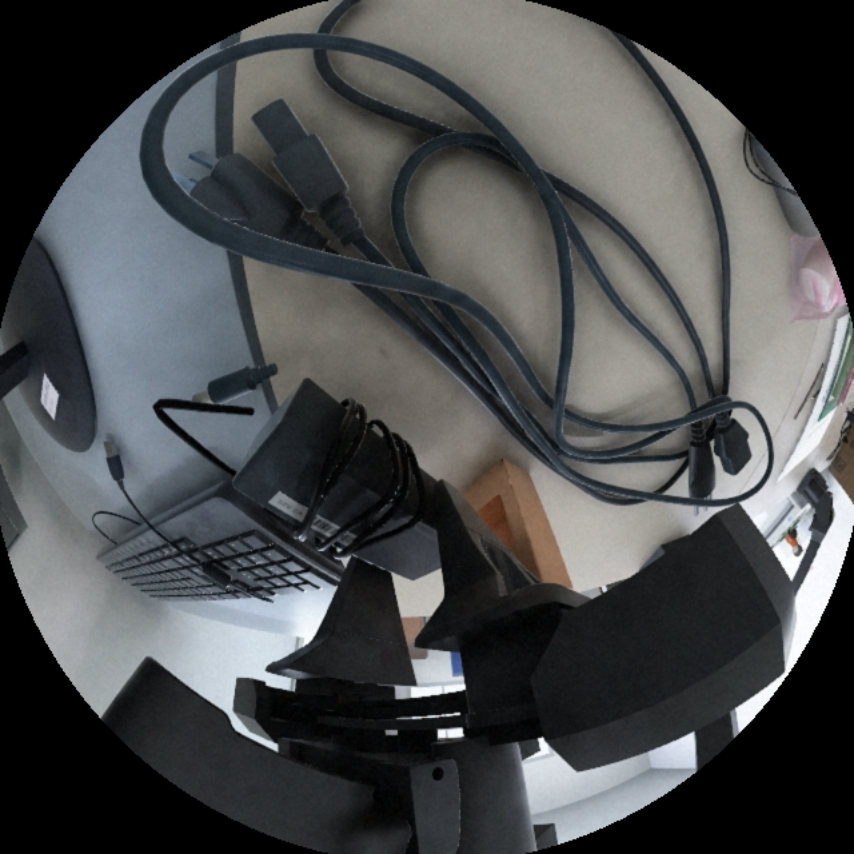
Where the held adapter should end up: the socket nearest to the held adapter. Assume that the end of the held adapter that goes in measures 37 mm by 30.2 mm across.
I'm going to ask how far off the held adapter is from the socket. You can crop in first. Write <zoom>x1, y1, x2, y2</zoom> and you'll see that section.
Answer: <zoom>110, 240, 570, 700</zoom>
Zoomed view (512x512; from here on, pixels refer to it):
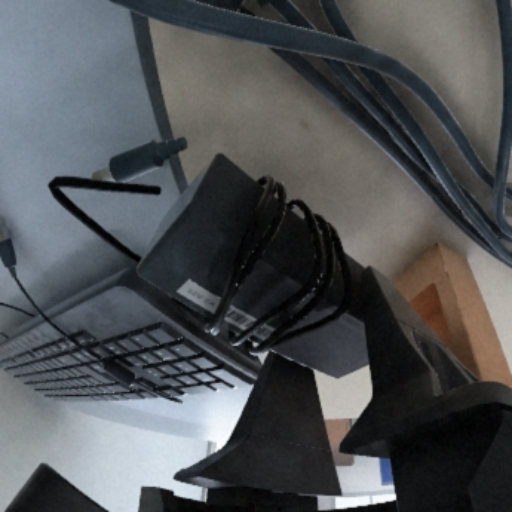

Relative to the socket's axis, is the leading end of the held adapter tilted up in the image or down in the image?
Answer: Down

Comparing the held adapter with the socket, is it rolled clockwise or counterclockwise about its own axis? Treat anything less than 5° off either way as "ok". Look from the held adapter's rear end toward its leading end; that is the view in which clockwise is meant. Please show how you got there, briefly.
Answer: Across its leading end, its midline runs from (335, 351) to (401, 316)
Matched to the socket, that would run from (334, 350) to (401, 317)
So it's rolled about 2° counterclockwise
=> ok

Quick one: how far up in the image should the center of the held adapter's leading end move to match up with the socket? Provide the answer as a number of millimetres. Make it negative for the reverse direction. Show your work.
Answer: Leading end at (366, 335), socket at (412, 331)
Gap along the axis ≈ 22.7 mm
Pushed straight in, it lands at (405, 347)
Its miss has a component of 17.5 px down in the image
Scale that way ≈ 2.13 px/mm
Offset = 17.5 / 2.13 = 8.2 mm
=> +8.2

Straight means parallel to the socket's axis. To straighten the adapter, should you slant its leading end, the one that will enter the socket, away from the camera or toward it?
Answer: toward

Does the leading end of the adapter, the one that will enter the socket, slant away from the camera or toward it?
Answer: away

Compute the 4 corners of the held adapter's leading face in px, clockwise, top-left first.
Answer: (333, 325), (395, 288), (409, 347), (337, 381)

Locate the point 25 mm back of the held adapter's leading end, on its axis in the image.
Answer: (325, 311)

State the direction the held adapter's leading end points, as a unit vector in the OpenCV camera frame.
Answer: [0.65, 0.58, 0.49]

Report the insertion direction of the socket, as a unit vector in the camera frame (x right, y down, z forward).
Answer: [0.82, 0.44, 0.37]

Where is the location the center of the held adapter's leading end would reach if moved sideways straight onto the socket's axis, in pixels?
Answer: (373, 317)

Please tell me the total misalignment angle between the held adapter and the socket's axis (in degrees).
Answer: 14
